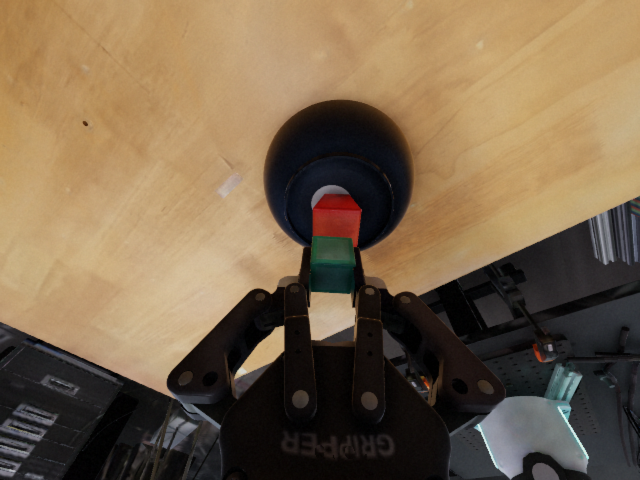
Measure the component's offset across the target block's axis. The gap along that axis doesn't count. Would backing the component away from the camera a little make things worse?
No

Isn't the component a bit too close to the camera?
Yes

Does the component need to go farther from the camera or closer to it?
Farther from the camera, by 3 mm.

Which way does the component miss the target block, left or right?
left

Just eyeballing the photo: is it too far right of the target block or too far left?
It's too far left.

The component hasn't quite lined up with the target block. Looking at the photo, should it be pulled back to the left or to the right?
It should be pulled back to the right.
